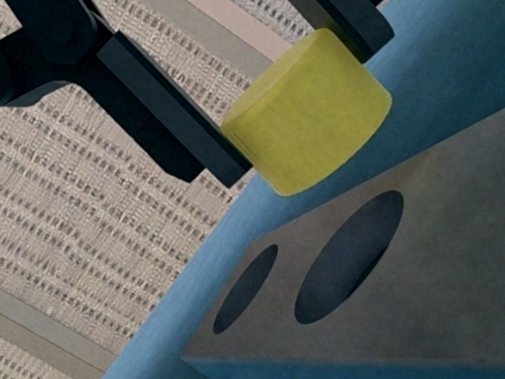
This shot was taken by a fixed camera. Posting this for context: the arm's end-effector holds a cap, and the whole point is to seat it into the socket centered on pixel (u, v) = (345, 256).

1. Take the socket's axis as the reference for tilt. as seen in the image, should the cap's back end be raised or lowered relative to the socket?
it should be lowered.
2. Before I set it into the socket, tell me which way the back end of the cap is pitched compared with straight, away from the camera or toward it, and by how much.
Toward the camera by 6°
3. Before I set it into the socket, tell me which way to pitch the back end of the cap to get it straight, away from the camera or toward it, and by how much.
Away from the camera by 6°
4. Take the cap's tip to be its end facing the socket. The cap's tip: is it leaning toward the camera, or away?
away
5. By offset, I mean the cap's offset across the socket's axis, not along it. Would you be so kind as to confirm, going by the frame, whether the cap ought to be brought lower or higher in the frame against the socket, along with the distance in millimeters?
Lower, 16 mm
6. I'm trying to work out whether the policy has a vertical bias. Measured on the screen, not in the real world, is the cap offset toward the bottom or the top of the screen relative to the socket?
Top
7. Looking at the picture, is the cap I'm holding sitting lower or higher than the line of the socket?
higher
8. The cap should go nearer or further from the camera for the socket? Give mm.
Nearer, 16 mm.
